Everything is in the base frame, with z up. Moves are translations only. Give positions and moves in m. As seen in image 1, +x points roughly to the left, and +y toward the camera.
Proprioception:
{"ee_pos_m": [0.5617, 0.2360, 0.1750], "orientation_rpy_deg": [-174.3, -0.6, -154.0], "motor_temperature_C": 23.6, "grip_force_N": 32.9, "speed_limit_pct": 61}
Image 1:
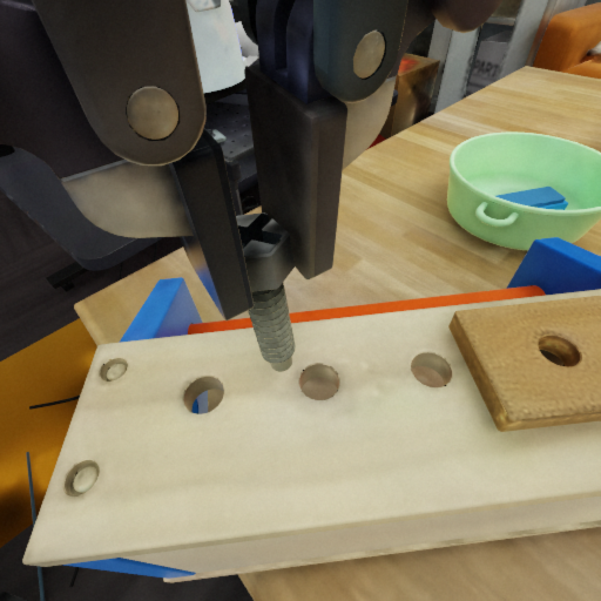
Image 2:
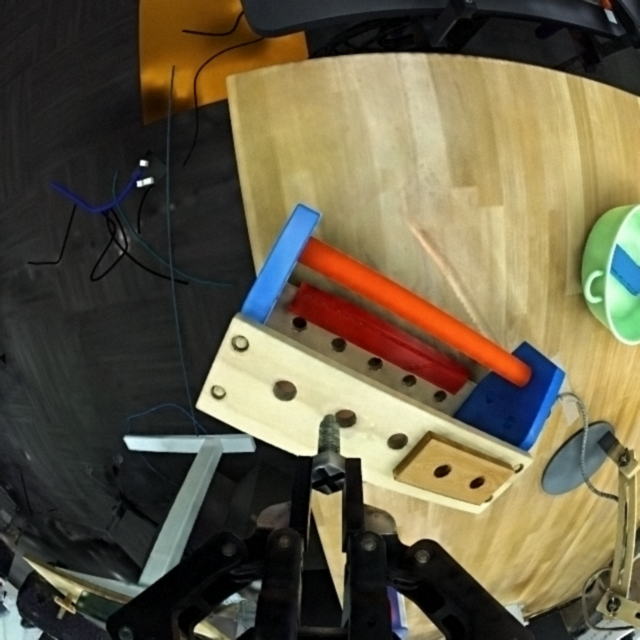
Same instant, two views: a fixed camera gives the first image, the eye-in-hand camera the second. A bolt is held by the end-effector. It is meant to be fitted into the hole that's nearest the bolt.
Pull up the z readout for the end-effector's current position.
0.1750
